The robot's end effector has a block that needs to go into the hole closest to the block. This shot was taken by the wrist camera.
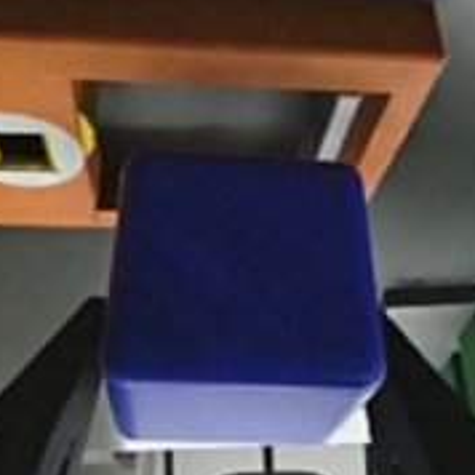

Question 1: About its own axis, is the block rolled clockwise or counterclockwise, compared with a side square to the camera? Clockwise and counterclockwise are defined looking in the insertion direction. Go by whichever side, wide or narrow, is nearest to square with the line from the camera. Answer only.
Clockwise
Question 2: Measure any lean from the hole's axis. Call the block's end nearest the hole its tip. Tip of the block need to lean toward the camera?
Yes
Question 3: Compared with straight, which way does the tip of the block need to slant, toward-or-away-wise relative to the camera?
Toward the camera
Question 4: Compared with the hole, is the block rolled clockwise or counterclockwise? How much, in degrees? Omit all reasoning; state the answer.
Clockwise, 0.2°
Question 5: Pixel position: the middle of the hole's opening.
[223, 159]
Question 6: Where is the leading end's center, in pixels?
[235, 209]
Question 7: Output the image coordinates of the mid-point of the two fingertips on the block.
[233, 308]
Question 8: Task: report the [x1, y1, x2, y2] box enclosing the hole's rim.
[68, 80, 390, 216]
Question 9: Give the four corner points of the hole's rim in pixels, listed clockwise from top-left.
[68, 80], [390, 94], [332, 216], [94, 210]
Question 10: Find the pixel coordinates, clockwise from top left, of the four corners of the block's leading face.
[129, 140], [360, 155], [316, 260], [136, 251]
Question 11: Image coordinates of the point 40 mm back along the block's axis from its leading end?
[235, 416]
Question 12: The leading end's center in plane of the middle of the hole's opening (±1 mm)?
No
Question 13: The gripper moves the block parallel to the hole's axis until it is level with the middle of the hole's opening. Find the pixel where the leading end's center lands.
[234, 159]
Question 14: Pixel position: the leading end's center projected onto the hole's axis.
[224, 209]
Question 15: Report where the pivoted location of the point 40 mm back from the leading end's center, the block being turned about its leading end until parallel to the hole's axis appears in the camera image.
[241, 421]
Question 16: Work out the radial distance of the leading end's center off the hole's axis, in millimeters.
2.3 mm
